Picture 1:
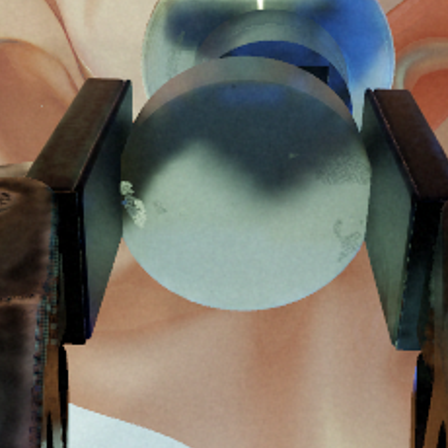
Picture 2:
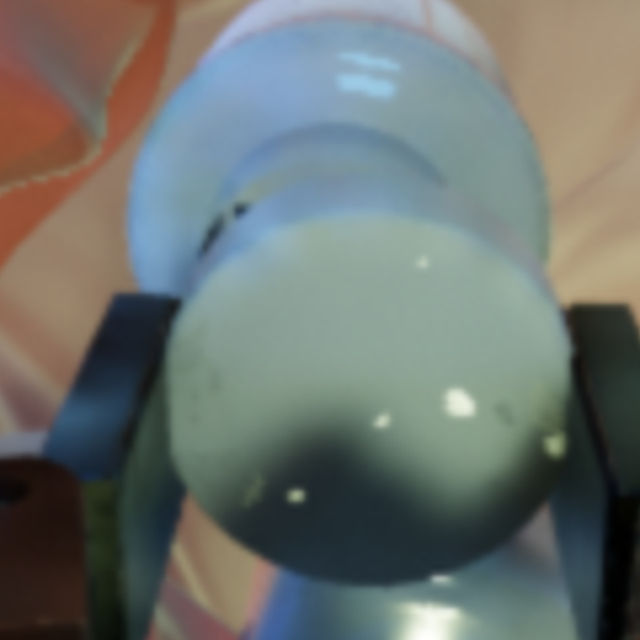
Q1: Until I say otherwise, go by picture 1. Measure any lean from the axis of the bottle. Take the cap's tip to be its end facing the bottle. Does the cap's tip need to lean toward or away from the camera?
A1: It needs to lean toward the camera.

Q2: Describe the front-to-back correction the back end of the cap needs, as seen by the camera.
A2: Leaning away from the camera

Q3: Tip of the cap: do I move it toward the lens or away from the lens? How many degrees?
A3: Toward the lens, 3°

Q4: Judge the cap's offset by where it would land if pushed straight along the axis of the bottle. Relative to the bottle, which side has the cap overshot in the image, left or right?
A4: Left

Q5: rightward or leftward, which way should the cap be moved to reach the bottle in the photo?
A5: rightward

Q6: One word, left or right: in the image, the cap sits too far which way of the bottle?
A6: left
